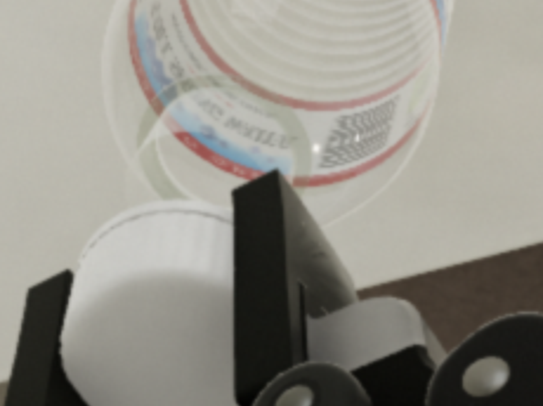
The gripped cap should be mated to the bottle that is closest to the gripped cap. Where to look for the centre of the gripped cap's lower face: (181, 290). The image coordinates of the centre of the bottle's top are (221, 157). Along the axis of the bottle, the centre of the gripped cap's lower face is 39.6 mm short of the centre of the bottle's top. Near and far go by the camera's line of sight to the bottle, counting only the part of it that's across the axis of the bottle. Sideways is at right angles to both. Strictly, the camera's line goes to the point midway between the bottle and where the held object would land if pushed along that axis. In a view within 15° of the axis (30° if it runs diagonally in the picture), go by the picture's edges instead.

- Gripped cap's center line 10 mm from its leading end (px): (175, 339)
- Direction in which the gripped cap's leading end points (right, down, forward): [0.06, -0.44, 0.90]
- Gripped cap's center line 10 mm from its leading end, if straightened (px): (158, 339)
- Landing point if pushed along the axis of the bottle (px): (252, 145)
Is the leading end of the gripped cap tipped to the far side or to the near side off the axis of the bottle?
Far side
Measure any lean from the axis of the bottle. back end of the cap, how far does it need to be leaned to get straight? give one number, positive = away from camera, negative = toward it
+6.7°
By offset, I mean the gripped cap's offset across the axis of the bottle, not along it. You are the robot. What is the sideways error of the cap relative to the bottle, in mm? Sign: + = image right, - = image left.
+4 mm
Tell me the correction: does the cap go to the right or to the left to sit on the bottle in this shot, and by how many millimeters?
To the left, 4 millimeters
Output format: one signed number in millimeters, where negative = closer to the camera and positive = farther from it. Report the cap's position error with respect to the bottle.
-5
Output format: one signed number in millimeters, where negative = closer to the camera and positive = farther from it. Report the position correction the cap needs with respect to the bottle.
5
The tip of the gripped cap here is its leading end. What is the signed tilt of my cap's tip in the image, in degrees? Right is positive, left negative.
-11.2°
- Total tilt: 13.0 degrees
